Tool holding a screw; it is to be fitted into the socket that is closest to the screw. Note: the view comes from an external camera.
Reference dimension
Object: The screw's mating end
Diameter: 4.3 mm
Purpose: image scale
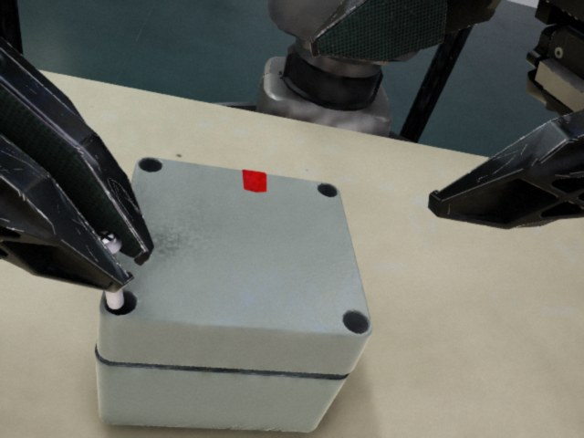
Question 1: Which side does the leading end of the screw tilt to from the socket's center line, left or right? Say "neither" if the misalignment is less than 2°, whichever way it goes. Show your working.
Leading end at (116, 304)
20 mm back along its center line: (106, 249)
If it were straight, that would be at (117, 252)
The difference has a component of 10.6 px left
At about 4.41 px/mm, that's 10.6 / 4.41 = 2.4 mm
Its back end leans asin(2.4 / 20) = 7° that way, so its leading end points right
Final answer: right
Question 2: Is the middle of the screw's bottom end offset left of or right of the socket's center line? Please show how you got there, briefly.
Leading end at (116, 304), socket at (120, 302)
Gap along the axis ≈ 0.7 mm
Pushed straight in, it lands at (116, 306)
Its miss has a component of 4.5 px left
Scale that way ≈ 3.95 px/mm
Offset = 4.5 / 3.95 = 1.1 mm
Final answer: left
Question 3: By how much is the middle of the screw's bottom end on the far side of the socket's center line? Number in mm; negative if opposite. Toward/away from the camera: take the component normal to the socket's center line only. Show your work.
Leading end at (116, 304), socket at (120, 302)
Gap along the axis ≈ 0.7 mm
Pushed straight in, it lands at (116, 306)
Its miss has a component of 4.0 px closer to the camera
Scale that way ≈ 2.97 px/mm
Offset = 4.0 / 2.97 = 1.3 mm
Final answer: -1.3
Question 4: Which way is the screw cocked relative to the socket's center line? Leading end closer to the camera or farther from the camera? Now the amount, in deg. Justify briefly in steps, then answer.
If it were straight, the screw would be seen about 38° from end-on
It's seen about 43° from end-on
Its back end leans 43 - 38 = 5° farther from the camera, so its leading end points closer to the camera
Final answer: 5° closer
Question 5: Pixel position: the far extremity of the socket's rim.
(120, 290)
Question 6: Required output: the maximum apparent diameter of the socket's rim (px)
32
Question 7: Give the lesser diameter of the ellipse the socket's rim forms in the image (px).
24
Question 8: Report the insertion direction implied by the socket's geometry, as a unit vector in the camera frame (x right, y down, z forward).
[-0.24, 0.73, 0.64]
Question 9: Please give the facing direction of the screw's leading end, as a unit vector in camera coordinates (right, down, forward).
[-0.10, 0.78, 0.62]
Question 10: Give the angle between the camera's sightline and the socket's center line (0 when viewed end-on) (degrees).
38
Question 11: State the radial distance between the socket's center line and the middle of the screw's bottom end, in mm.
1.8
